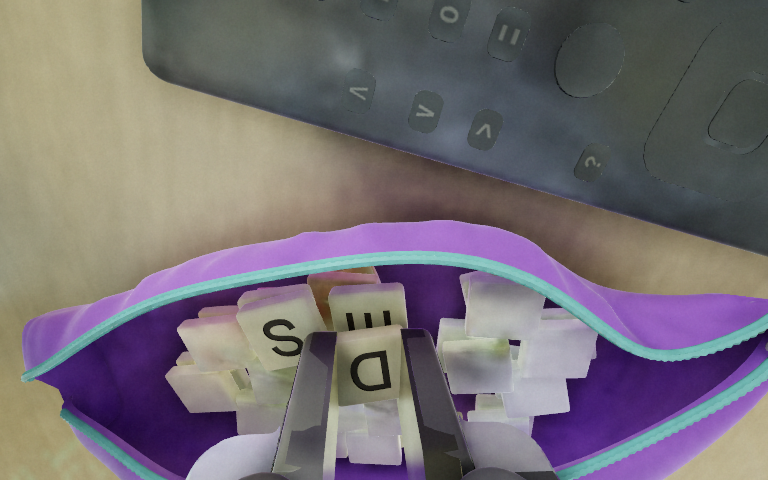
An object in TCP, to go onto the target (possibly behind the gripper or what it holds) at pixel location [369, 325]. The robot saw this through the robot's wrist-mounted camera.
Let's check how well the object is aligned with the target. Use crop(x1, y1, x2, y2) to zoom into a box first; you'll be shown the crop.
crop(270, 240, 430, 400)
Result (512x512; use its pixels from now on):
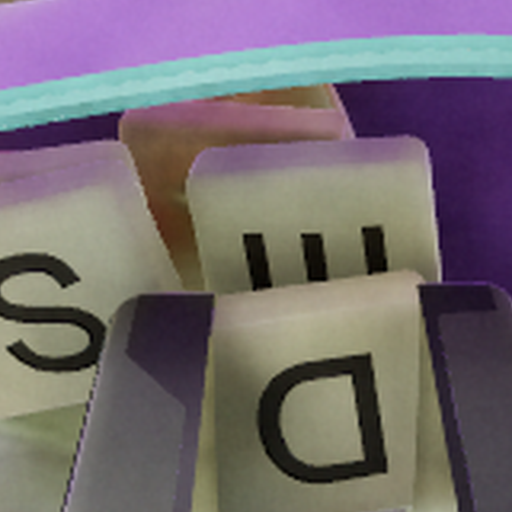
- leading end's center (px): (316, 383)
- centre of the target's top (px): (317, 272)
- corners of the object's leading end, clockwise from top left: (175, 298), (423, 263), (447, 463), (216, 496)
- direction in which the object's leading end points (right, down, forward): [-0.06, -0.32, 0.95]
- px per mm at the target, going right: 12.7
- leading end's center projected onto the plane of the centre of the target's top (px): (321, 347)

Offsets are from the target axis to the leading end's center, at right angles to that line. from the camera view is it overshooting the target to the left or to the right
to the right

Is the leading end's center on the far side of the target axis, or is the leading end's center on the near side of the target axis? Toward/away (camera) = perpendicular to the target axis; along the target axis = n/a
far side

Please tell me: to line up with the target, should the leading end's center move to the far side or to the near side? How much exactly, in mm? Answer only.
7.4 mm to the near side

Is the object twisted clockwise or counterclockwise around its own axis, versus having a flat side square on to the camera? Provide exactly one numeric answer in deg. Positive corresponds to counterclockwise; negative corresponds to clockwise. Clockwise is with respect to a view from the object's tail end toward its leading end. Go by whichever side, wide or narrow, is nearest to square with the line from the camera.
+6

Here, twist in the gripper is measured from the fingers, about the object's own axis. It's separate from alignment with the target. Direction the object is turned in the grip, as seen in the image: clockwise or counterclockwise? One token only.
counterclockwise

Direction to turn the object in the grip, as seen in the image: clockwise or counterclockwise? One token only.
clockwise

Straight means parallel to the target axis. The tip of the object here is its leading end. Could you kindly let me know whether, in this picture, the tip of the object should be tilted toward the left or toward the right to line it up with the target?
The tip should be tilted toward the right.

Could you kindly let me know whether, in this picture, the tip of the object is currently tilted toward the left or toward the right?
The tip is tilted toward the left.

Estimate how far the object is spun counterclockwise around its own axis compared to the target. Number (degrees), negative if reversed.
+1

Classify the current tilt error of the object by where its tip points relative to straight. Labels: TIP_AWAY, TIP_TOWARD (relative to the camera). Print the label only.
TIP_AWAY

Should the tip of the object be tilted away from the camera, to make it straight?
No
